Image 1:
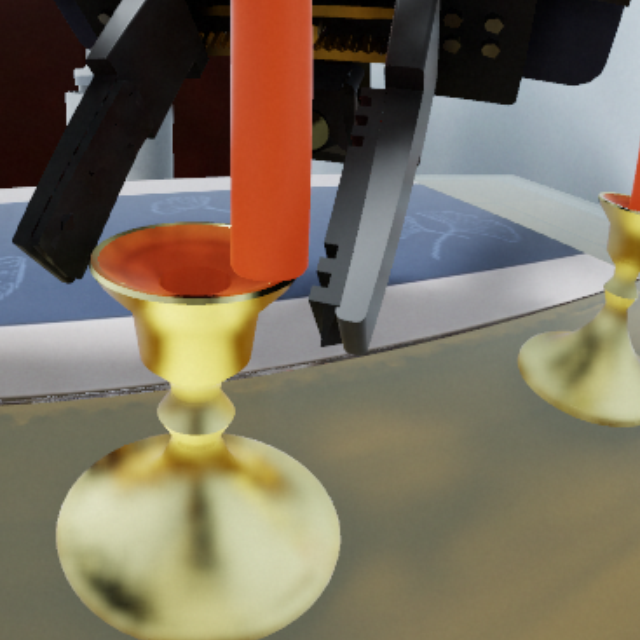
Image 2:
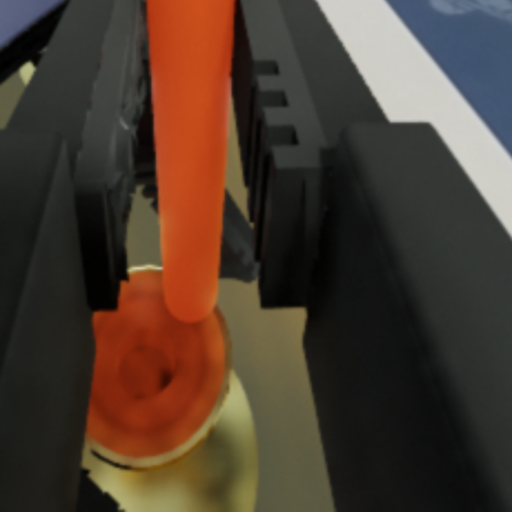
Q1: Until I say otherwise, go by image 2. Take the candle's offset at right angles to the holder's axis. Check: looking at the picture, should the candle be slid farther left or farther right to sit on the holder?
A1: Farther left
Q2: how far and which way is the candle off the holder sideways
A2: 7.7 mm right
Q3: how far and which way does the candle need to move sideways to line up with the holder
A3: 7.7 mm left
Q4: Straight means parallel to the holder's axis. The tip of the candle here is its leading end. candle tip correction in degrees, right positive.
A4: -4
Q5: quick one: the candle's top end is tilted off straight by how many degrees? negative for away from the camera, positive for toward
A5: +2°
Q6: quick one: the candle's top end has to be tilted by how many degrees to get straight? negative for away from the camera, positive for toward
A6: -2°
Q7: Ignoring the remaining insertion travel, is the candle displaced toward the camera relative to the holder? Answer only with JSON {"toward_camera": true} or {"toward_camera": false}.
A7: {"toward_camera": false}
